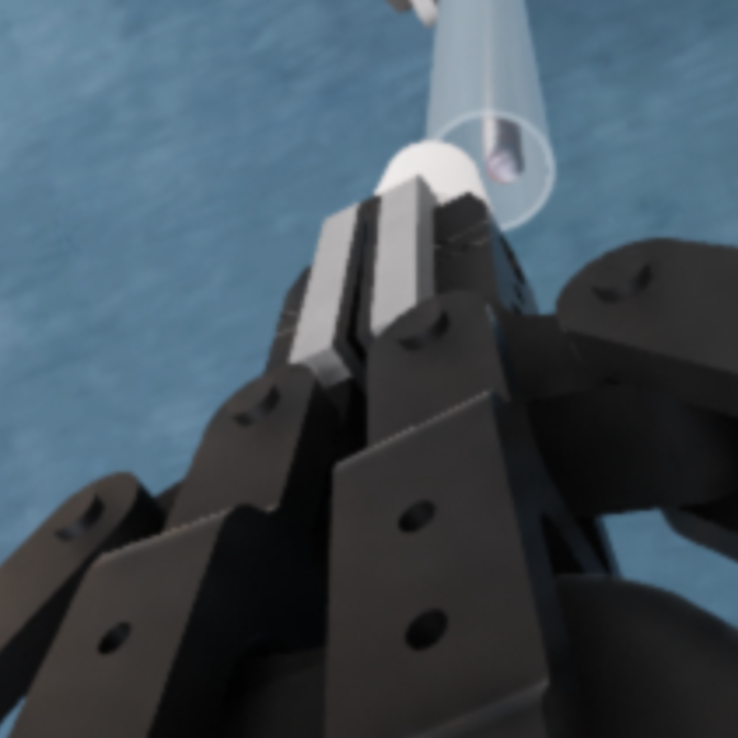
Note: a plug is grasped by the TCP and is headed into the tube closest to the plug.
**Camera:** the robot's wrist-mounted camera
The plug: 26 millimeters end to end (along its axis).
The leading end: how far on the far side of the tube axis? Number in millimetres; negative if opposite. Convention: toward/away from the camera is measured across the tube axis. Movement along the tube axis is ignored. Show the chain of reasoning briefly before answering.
Leading end at x=432, y=185, tube at x=488, y=174
Gap along the axis ≈ 1.7 mm
Pushed straight in, it lands at x=432, y=181
Its miss has a component of 7.5 px further from the camera
Scale that way ≈ 5.83 px/mm
Offset = 7.5 / 5.83 = 1.3 mm
=> 1.3
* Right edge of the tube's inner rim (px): x=547, y=175
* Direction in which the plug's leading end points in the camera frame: [0.01, -0.49, 0.87]
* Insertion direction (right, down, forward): [0.01, -0.51, 0.86]
